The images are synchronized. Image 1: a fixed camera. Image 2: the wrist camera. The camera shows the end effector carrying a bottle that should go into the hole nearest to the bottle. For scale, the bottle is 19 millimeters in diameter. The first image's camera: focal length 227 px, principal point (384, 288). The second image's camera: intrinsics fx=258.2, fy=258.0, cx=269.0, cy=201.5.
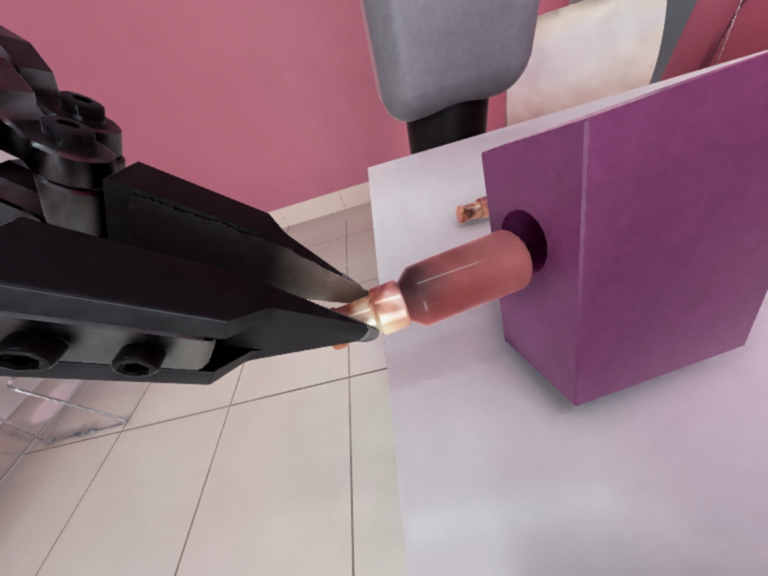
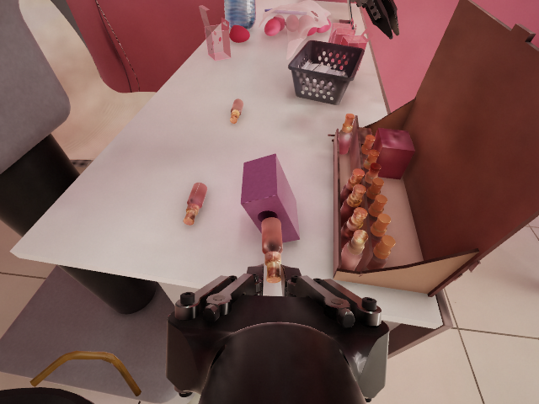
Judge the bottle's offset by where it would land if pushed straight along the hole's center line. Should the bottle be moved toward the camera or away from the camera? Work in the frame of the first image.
away from the camera
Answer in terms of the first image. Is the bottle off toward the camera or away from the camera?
toward the camera
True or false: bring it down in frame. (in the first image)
False
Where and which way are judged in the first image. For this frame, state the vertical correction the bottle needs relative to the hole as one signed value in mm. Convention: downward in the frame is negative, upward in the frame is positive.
+4 mm
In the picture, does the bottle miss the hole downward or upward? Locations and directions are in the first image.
It misses downward in the picture.
